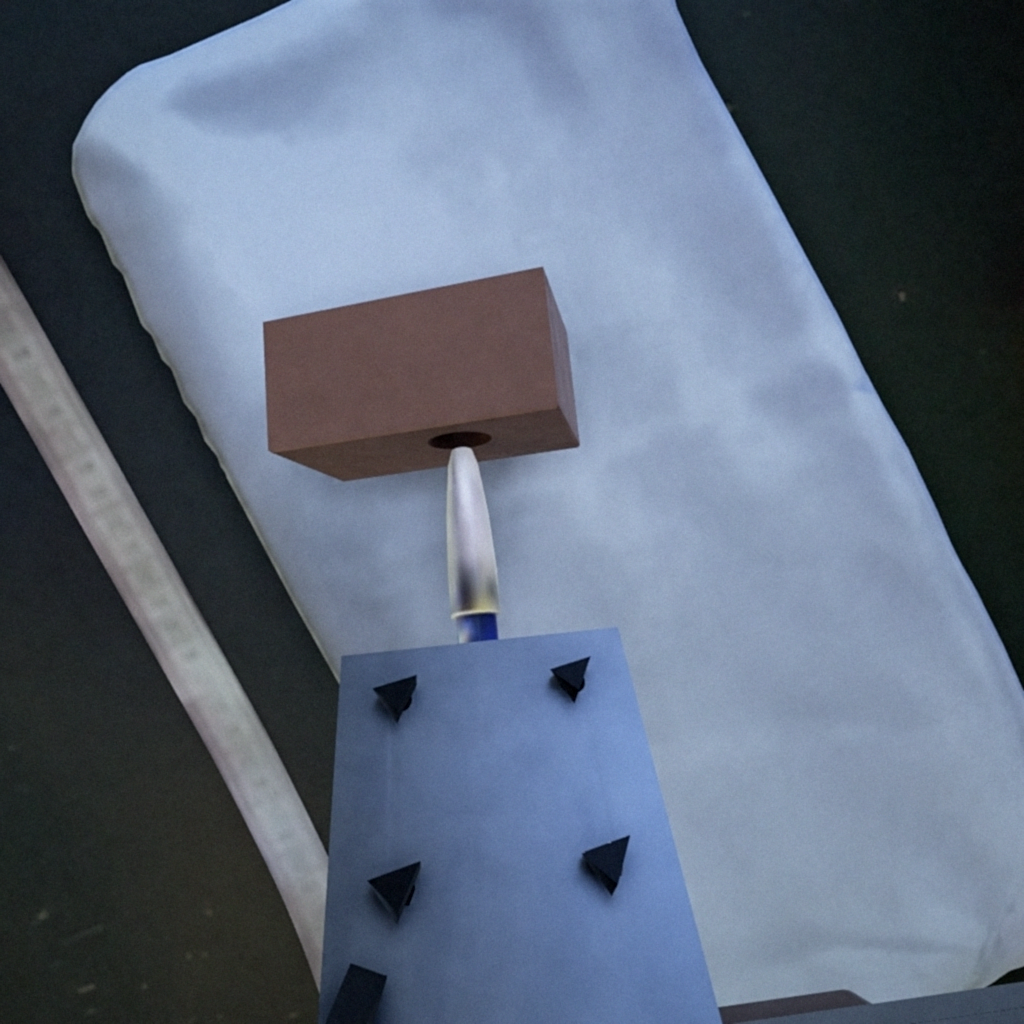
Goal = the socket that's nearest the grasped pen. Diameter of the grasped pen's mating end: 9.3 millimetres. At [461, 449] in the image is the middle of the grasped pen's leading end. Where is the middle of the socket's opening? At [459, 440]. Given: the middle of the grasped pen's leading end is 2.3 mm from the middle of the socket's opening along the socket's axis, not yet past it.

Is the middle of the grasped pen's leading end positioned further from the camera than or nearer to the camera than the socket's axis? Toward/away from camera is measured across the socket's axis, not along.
Nearer
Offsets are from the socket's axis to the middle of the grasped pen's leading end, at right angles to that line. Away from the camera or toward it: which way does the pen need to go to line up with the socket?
away
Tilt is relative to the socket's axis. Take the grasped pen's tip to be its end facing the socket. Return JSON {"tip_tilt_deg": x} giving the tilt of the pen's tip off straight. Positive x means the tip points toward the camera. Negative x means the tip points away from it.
{"tip_tilt_deg": -8}
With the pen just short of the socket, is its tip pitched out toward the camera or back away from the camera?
Back away from the camera
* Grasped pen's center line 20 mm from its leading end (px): [469, 538]
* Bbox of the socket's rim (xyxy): [427, 431, 491, 449]
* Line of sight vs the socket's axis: 75°
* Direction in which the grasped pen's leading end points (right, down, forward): [-0.10, -0.95, 0.29]
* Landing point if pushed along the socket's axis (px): [460, 438]
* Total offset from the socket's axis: 1.5 mm
